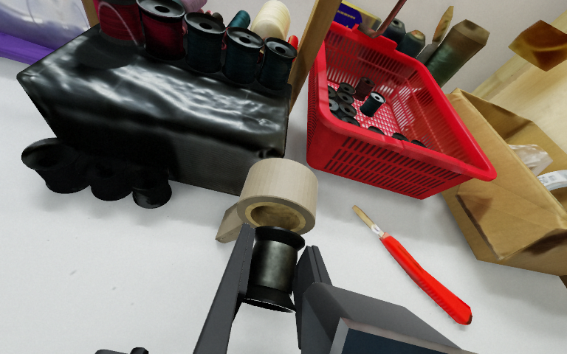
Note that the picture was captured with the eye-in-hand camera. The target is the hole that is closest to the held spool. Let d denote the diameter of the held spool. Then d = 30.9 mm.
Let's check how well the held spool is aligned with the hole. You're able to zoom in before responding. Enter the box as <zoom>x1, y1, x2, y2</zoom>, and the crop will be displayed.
<zoom>210, 180, 380, 350</zoom>
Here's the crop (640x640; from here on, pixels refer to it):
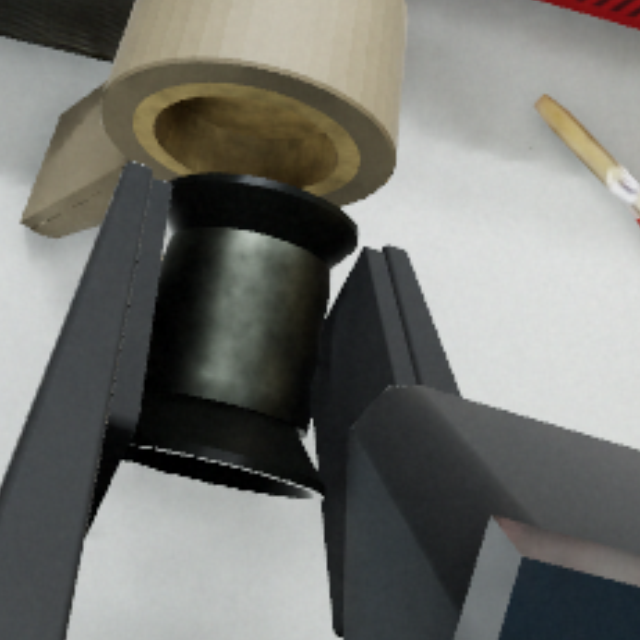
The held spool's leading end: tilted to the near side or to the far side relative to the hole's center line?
near side
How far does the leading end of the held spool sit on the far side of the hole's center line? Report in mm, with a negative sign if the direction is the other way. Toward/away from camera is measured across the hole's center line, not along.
-5.4
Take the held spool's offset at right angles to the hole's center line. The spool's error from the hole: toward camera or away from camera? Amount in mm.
Toward camera, 5.4 mm.
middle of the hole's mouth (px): (244, 146)
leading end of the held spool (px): (258, 218)
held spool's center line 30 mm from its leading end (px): (211, 437)
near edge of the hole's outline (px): (253, 99)
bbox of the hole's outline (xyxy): [153, 95, 338, 190]
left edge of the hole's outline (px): (153, 128)
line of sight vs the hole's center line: 63°
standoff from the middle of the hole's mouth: 14.1 mm
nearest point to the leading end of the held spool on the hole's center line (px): (228, 225)
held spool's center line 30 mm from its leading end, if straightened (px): (216, 436)
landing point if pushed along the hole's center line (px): (273, 137)
